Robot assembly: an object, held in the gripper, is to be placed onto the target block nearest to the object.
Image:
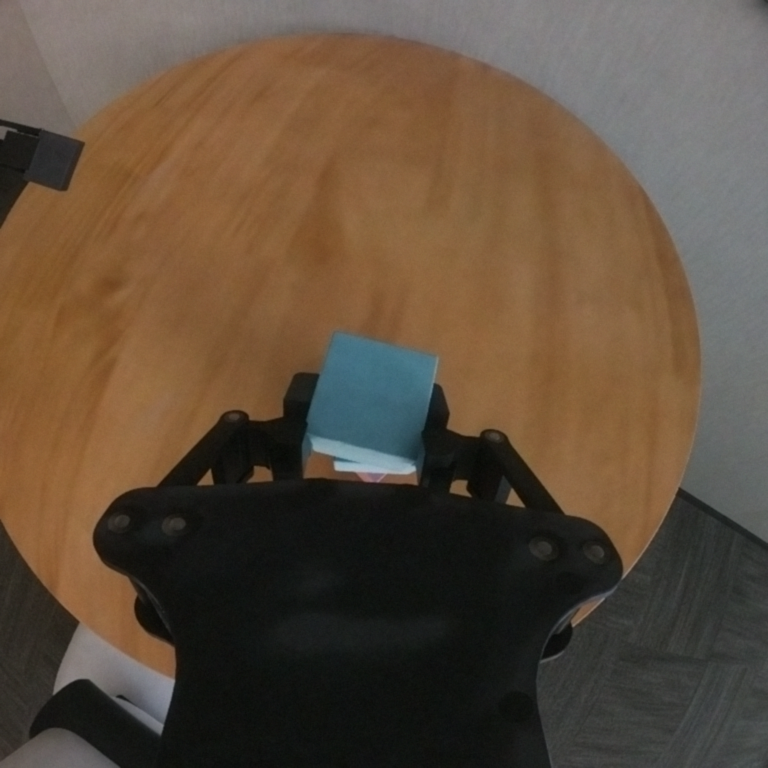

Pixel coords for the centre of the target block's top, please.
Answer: (380,420)

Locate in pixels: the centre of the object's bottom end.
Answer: (368,419)

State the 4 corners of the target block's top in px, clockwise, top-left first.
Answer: (339,375), (425,381), (423,467), (333,462)

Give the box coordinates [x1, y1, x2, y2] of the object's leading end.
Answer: [313, 367, 421, 473]

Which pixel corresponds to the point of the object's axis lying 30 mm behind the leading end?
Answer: (373,392)

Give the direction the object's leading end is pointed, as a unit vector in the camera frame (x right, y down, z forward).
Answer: [-0.08, 0.31, 0.95]

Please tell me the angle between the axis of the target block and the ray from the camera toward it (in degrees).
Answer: 13.9°

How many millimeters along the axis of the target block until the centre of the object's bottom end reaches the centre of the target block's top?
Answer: Can't tell exactly when looking along the axis: roughly 0 to 10 mm. A side view would help.

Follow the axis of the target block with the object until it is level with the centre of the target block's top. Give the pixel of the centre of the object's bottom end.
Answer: (368,420)

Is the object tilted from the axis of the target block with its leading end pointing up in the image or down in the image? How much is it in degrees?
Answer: down, 0.4°

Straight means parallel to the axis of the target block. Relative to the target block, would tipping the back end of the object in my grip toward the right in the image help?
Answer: Yes

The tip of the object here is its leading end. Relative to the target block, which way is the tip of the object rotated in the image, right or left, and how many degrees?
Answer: Right, 1.8 degrees

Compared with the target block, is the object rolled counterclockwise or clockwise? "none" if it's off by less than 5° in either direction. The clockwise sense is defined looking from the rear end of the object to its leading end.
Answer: clockwise

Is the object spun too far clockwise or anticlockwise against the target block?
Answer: clockwise

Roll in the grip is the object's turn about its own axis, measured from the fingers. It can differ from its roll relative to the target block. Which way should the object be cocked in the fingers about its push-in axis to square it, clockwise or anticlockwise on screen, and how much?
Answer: anticlockwise, 10.0°

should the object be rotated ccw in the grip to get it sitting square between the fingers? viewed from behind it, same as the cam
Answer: yes

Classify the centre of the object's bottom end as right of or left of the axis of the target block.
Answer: left

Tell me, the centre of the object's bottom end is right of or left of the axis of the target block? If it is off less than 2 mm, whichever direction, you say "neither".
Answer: left

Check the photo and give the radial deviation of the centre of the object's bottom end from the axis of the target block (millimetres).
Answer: 4.3 mm
